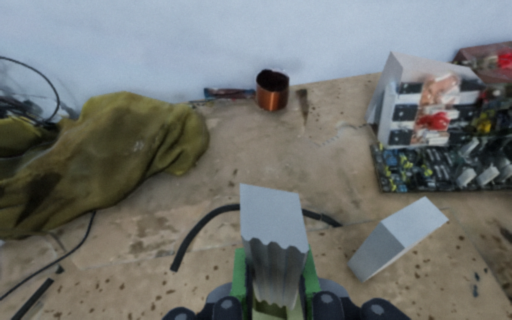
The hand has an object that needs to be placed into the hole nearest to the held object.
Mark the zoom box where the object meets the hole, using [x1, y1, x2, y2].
[180, 160, 340, 320]
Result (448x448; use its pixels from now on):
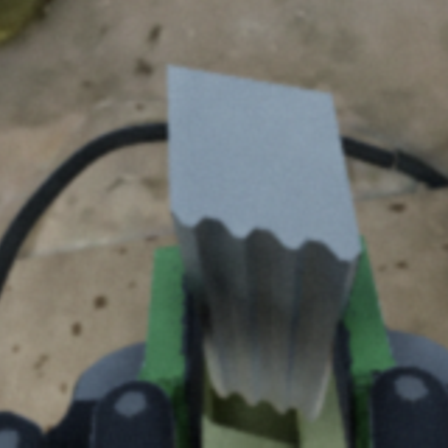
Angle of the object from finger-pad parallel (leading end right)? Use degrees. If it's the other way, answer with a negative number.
-1
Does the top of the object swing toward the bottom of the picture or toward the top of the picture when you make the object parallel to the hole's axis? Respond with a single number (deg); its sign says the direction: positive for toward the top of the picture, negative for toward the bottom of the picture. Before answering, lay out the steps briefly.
Leading end at (259, 350)
50 mm back along its center line: (257, 286)
If it were straight, that would be at (255, 303)
The difference has a component of 17.3 px toward the top of the picture
At about 4.78 px/mm, that's 17.3 / 4.78 = 3.6 mm
Its top leans asin(3.6 / 50) = 4° that way, so its leading end points toward the bottom of the picture
=> -4
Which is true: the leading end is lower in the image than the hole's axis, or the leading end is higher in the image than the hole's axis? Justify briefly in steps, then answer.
Leading end at (259, 350), hole at (248, 376)
Gap along the axis ≈ 19.5 mm
Pushed straight in, it lands at (260, 363)
Its miss has a component of 12.4 px toward the top of the picture
Scale that way ≈ 3.78 px/mm
Offset = 12.4 / 3.78 = 3.3 mm
=> Higher
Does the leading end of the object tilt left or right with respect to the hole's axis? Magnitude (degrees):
1° left
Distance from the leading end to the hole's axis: 4.9 mm
